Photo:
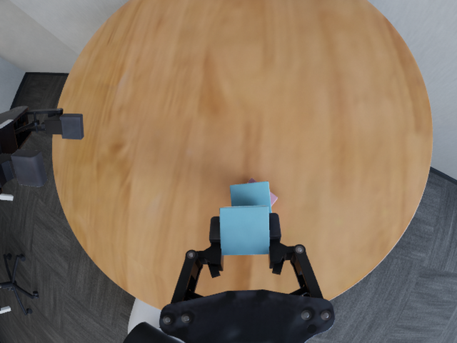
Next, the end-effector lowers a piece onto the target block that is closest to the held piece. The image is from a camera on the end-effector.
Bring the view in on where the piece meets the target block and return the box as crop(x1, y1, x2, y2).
crop(190, 130, 330, 270)
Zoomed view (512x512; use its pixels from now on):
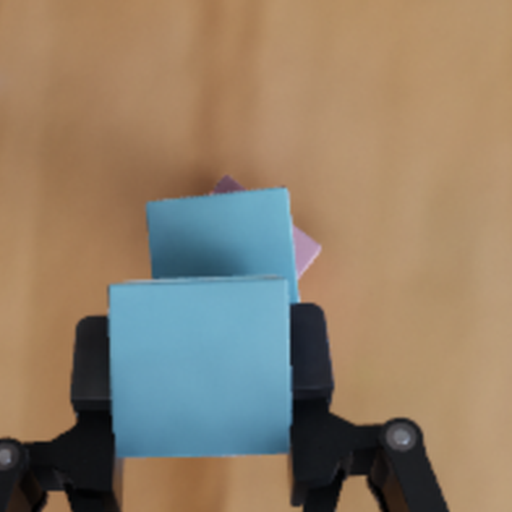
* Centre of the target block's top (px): (222, 265)
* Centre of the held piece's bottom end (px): (204, 351)
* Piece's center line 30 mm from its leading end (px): (199, 370)
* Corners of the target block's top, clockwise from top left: (143, 201), (287, 185), (302, 330), (157, 344)
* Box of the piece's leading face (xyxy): [128, 274, 280, 424]
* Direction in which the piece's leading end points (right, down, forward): [0.10, 0.14, 0.99]
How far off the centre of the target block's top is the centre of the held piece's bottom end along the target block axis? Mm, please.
Can't tell exactly when looking along the axis: roughly 0 to 8 mm. A look from the side would settle it.
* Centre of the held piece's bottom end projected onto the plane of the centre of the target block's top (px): (206, 349)
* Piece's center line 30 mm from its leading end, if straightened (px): (187, 369)
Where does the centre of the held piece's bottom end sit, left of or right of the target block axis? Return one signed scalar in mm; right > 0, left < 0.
-3
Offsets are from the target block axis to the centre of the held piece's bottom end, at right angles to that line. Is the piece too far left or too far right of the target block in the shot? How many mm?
Left, 3 mm
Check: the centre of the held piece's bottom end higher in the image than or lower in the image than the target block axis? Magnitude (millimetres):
Lower, 17 mm
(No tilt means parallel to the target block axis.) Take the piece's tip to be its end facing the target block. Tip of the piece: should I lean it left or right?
Right.
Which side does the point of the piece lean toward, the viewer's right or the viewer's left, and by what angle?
The viewer's left, 4°
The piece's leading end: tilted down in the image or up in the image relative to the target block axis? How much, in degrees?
0°
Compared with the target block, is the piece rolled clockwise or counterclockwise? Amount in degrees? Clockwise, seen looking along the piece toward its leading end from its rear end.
Clockwise, 4°
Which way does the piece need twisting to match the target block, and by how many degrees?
Counterclockwise, 4°
